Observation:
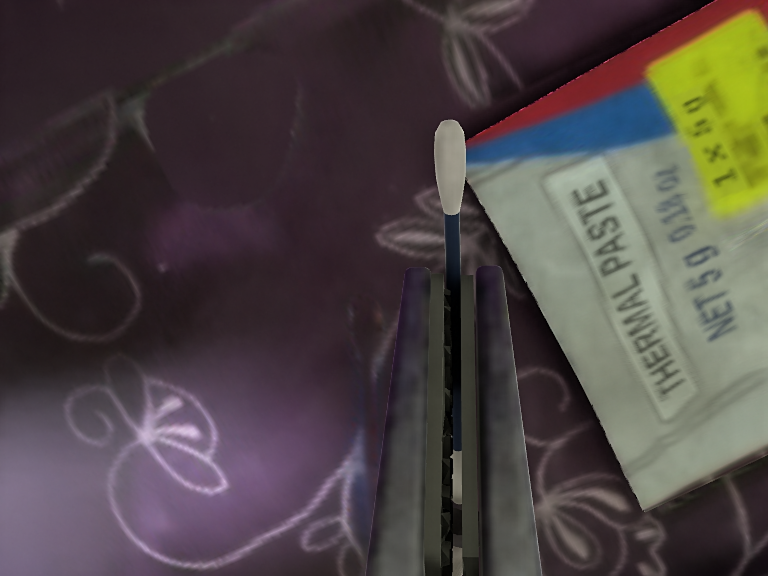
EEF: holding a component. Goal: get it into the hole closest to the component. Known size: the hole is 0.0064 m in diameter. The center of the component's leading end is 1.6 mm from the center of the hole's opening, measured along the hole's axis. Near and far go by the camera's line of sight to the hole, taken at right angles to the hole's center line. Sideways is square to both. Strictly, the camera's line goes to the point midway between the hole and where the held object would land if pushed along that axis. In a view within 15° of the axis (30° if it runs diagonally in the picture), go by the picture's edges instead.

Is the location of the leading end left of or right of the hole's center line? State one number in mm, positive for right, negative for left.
-1.4

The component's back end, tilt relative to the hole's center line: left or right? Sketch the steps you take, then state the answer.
Leading end at [459, 501]
50 mm back along its center line: [453, 293]
If it were straight, that would be at [570, 306]
The difference has a component of 106.3 px left
At about 6.25 px/mm, that's 106.3 / 6.25 = 17.0 mm
Its back end leans asin(17.0 / 50) = 20° that way, so its leading end points right
Answer: Left

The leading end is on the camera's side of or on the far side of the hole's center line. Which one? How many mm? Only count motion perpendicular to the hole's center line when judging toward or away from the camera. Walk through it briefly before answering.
Leading end at [459, 501], hole at [456, 521]
Gap along the axis ≈ 1.6 mm
Pushed straight in, it lands at [456, 506]
Its miss has a component of 12.6 px away from the camera
Scale that way ≈ 3.74 px/mm
Offset = 12.6 / 3.74 = 3.4 mm
Answer: Far side, 3.4 mm
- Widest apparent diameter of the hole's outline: 34 px
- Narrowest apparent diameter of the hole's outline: 24 px
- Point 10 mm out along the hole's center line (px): [476, 487]
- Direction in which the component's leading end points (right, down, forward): [0.07, 0.80, 0.59]
